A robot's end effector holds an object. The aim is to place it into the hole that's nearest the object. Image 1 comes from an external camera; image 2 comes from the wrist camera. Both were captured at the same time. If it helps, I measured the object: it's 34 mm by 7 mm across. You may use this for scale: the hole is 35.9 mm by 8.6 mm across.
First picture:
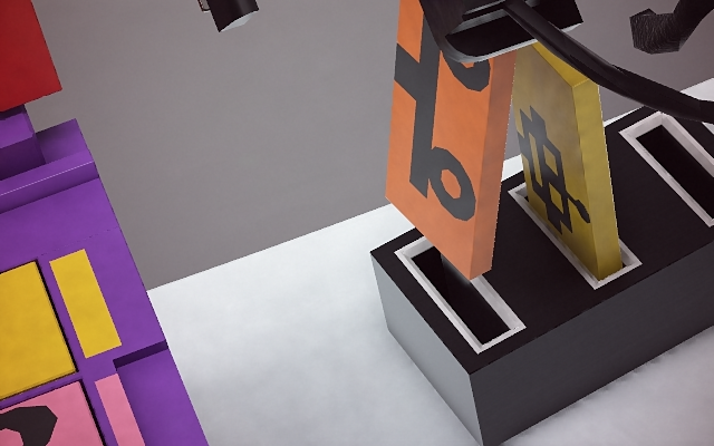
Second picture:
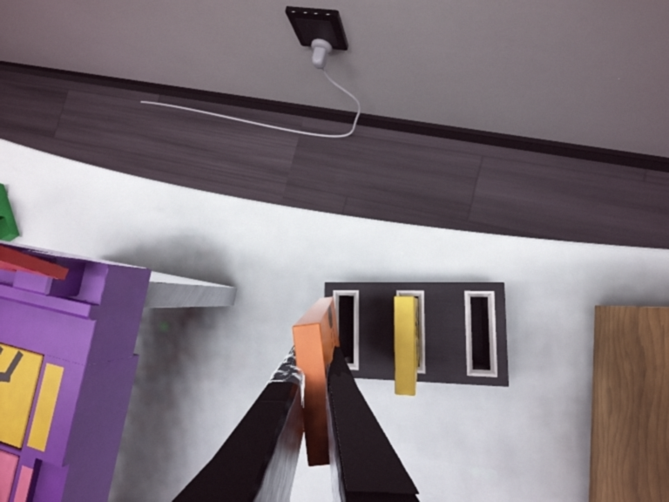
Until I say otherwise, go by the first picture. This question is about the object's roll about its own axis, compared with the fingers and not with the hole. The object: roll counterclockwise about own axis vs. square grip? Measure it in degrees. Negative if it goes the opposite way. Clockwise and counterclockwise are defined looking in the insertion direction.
8
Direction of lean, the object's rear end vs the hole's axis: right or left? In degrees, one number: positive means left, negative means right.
-12
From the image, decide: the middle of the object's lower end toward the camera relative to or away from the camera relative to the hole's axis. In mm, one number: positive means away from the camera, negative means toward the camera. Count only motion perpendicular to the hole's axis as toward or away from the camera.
-1.2
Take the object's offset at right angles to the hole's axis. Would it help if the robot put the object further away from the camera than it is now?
Yes
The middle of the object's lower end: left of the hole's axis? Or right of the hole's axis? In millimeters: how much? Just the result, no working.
Left, 2.4 mm
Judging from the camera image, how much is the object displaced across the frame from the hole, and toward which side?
2.4 mm toward the left
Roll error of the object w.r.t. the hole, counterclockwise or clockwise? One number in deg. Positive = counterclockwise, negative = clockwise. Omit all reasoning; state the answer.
7
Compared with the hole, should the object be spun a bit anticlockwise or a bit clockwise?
clockwise
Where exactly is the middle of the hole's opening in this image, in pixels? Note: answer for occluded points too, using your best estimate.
(458, 288)
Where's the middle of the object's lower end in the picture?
(437, 233)
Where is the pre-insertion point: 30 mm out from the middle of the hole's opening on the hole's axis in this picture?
(442, 208)
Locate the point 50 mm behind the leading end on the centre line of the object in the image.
(451, 83)
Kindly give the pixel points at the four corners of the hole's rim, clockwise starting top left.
(403, 252), (439, 234), (516, 326), (479, 345)
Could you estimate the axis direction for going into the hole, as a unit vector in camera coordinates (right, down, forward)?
[0.16, 0.66, 0.73]
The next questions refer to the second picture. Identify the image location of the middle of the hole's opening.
(345, 329)
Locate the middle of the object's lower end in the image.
(330, 333)
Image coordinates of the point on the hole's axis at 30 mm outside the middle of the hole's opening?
(332, 333)
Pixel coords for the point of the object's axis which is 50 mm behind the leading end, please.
(324, 356)
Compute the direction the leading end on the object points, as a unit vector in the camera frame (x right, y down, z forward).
[0.03, 0.05, 1.00]
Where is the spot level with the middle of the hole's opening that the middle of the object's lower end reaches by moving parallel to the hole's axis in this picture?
(340, 329)
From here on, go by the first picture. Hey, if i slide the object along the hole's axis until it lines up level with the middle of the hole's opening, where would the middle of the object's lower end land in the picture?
(450, 294)
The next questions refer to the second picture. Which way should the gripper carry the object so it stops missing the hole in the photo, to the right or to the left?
It should carry it to the right.
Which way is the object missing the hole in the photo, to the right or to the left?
It's missing it to the left.
